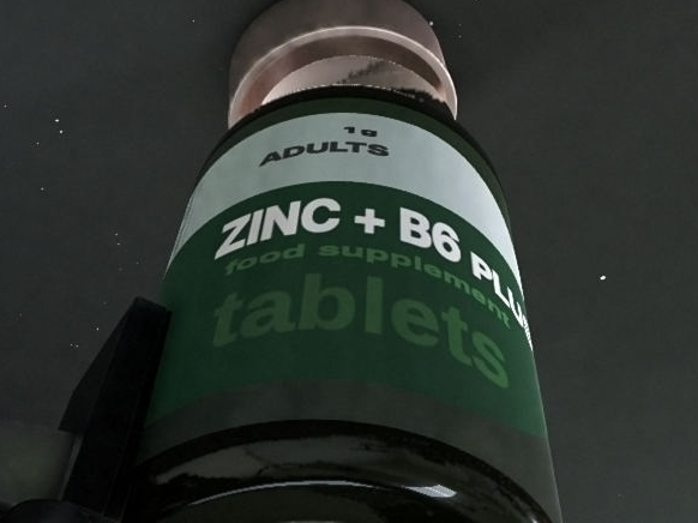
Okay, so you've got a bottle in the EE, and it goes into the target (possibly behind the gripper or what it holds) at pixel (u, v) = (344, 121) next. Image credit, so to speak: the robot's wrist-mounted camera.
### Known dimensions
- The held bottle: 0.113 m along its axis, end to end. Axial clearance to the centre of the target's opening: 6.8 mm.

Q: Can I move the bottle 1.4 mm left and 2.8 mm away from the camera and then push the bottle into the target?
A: Not yet. That move goes the wrong way. Swing the bottle's tail end 7° right and 10° away from the camera, pivoting on its leading end. Shift the bottle 1.4 mm left and 2.8 mm toward the camera. Then push it straight in.
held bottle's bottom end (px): (355, 148)
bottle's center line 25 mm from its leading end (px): (350, 213)
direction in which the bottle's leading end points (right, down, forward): [0.00, -0.45, 0.89]
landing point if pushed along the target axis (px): (352, 129)
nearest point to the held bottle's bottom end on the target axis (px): (347, 140)
